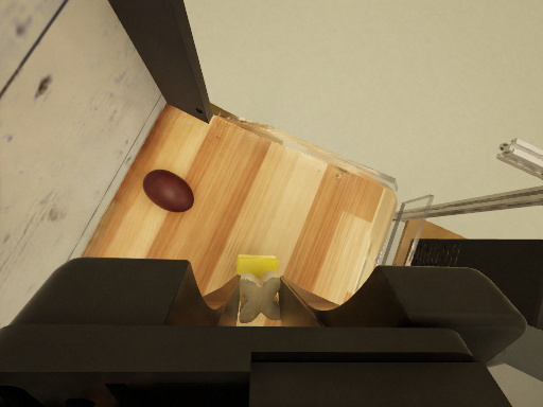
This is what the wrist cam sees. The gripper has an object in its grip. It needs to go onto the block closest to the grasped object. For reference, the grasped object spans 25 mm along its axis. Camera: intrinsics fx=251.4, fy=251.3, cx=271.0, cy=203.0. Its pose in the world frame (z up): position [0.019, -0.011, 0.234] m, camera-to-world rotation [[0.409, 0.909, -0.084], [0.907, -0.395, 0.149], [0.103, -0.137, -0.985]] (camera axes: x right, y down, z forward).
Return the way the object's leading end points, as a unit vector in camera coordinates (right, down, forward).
[-0.09, 0.12, 0.99]

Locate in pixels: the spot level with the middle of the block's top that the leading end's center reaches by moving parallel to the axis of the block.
x=258, y=289

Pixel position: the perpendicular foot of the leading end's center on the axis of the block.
x=257, y=280

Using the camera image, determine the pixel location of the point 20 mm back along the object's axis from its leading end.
x=260, y=297

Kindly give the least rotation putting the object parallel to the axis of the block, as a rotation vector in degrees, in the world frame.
[-1, -1, 0]

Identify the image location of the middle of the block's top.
x=257, y=280

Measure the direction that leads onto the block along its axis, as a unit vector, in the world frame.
[0.00, 0.00, -1.00]

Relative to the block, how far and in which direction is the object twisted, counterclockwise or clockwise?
It's twisted 5° counterclockwise.

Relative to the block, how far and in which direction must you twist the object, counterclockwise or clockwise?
Twist it 5° clockwise.

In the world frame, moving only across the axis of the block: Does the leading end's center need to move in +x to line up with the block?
no

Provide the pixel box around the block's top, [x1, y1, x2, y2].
[234, 257, 278, 303]

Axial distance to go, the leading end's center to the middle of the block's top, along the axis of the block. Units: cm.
Hard to tell when looking along the axis: about 0 to 1.4 cm. A look from the side would help.

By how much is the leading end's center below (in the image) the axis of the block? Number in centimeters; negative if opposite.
0.6

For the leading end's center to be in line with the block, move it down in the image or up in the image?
up

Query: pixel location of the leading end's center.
x=258, y=289

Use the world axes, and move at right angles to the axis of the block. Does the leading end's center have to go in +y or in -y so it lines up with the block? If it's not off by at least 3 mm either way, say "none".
none
